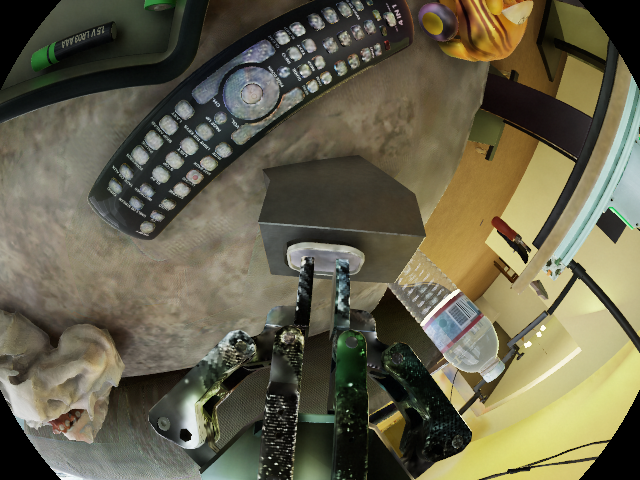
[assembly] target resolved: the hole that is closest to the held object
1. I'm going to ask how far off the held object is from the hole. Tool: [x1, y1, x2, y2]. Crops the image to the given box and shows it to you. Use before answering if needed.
[240, 180, 410, 350]
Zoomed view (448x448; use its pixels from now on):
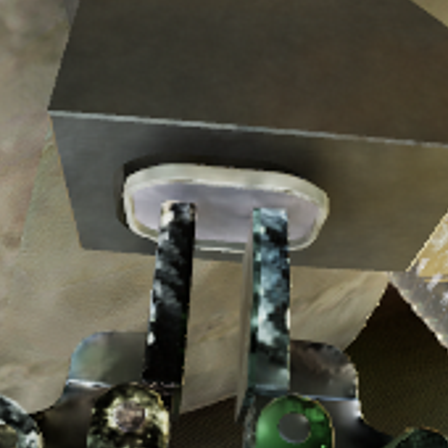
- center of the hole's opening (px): (210, 206)
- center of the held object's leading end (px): (224, 205)
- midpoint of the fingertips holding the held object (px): (221, 236)
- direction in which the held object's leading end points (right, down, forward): [0.08, -0.88, 0.47]
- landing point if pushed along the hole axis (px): (225, 192)
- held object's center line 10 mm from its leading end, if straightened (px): (222, 249)
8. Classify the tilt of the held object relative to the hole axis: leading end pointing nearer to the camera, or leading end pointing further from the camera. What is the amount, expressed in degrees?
7.5° nearer
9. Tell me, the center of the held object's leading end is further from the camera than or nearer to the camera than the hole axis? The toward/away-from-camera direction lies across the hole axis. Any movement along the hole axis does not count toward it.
nearer
